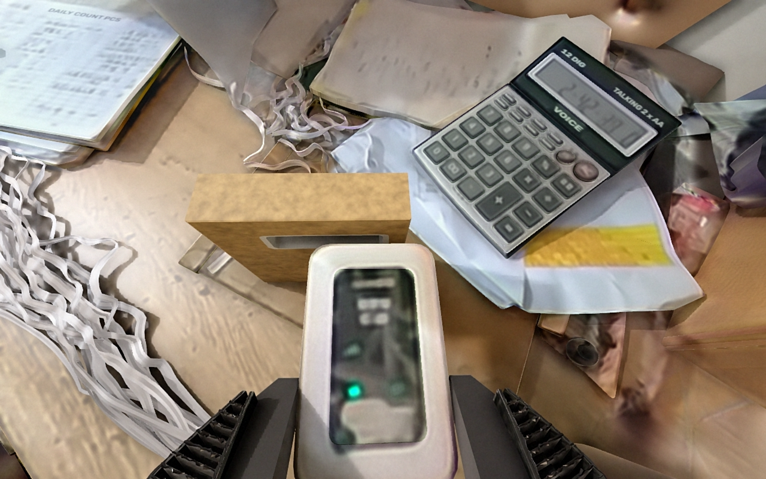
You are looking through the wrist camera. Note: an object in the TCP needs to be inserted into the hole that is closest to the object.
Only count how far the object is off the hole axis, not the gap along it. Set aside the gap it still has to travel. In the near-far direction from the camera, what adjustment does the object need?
Move it farther from the camera.

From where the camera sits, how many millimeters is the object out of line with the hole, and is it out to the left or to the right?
23.7 mm, to the right

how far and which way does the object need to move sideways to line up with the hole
23.7 mm left

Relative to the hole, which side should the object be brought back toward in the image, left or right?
Left

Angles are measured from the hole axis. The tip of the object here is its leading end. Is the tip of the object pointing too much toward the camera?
Yes
